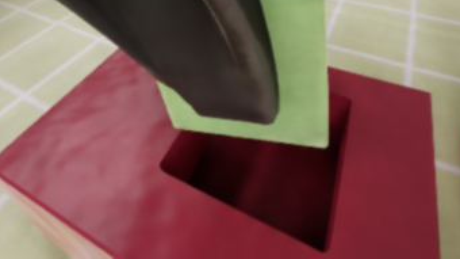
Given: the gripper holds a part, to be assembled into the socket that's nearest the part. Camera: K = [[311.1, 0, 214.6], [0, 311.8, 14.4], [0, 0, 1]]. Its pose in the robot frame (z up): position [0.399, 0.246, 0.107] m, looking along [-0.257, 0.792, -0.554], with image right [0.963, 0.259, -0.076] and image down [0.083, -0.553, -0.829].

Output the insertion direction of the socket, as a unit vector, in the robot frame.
[0.00, 0.00, -1.00]
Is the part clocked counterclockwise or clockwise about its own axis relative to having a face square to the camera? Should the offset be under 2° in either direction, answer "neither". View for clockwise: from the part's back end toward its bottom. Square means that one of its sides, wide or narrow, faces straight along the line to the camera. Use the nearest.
clockwise
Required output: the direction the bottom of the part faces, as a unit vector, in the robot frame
[0.09, -0.01, -1.00]
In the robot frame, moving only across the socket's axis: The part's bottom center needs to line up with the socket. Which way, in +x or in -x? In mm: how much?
+x, 3 mm
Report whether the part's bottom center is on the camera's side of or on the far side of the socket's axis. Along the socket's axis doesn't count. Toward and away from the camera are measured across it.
far side
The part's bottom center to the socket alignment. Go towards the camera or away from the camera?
towards
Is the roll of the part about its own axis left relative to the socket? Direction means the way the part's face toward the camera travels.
no
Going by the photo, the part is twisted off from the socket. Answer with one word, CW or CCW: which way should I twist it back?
CW
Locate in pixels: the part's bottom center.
(255, 79)
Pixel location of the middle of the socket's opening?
(263, 130)
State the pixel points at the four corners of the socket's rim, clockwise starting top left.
(227, 61), (356, 98), (328, 255), (154, 168)
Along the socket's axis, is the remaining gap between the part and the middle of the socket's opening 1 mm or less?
no
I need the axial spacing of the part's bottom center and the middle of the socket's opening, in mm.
7 mm
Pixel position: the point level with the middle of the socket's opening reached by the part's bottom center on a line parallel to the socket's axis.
(255, 98)
